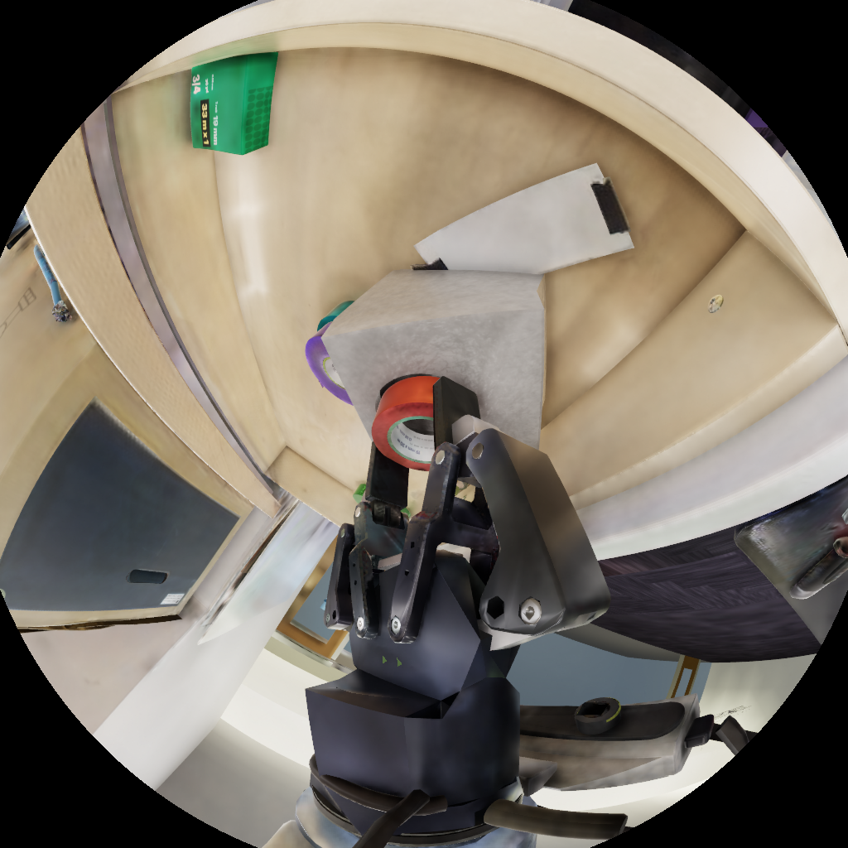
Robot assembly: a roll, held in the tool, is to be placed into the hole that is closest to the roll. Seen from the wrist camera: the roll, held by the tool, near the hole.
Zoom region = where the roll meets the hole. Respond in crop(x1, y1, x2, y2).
crop(370, 270, 570, 470)
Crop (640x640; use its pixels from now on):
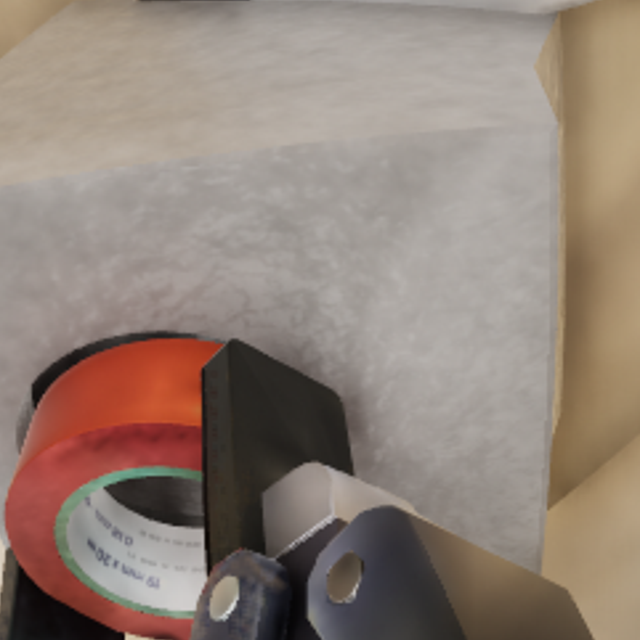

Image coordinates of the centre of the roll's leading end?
(186, 461)

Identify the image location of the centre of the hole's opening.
(173, 458)

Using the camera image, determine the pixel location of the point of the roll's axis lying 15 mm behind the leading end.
(175, 530)

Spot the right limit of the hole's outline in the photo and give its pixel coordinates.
(332, 486)

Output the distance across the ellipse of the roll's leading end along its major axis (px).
316 px

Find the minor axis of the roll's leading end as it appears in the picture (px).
225 px

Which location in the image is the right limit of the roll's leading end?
(344, 488)

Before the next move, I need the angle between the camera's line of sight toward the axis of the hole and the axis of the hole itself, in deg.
46°

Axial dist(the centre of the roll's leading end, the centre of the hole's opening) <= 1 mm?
yes

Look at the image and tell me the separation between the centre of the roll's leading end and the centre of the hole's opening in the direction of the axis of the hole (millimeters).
0.9 mm

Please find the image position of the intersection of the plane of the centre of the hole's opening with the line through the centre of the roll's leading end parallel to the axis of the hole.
(187, 458)

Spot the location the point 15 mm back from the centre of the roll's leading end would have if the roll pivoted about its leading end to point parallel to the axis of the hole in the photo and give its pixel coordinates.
(175, 530)

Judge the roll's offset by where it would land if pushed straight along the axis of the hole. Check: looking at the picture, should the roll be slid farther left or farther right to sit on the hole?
Farther left

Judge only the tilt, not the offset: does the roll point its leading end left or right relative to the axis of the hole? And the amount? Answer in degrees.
0°
